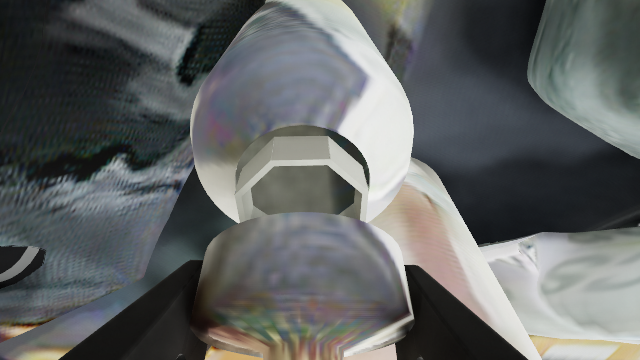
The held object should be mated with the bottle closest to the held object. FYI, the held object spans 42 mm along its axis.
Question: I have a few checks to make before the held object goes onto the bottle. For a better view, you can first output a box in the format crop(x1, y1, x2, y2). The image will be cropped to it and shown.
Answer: crop(120, 50, 430, 360)
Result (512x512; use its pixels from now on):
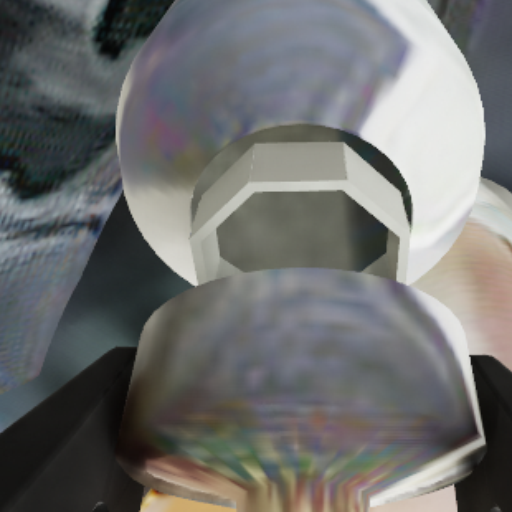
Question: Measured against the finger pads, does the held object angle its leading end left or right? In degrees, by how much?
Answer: left, 1 degree
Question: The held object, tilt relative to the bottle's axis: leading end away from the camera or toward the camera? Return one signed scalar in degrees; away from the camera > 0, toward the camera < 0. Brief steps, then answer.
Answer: Leading end at [304, 352]
10 mm back along its center line: [303, 439]
If it were straight, that would be at [304, 428]
The difference has a component of 14.0 px away from the camera
At about 5.62 px/mm, that's 14.0 / 5.62 = 2.5 mm
Its back end leans asin(2.5 / 10) = 14° that way, so its leading end points toward the camera
So: -14
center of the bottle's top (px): [301, 271]
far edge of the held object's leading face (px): [303, 411]
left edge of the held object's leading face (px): [144, 351]
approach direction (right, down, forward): [-0.03, -0.58, 0.82]
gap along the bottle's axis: 14.3 mm
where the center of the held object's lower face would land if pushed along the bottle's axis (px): [305, 271]
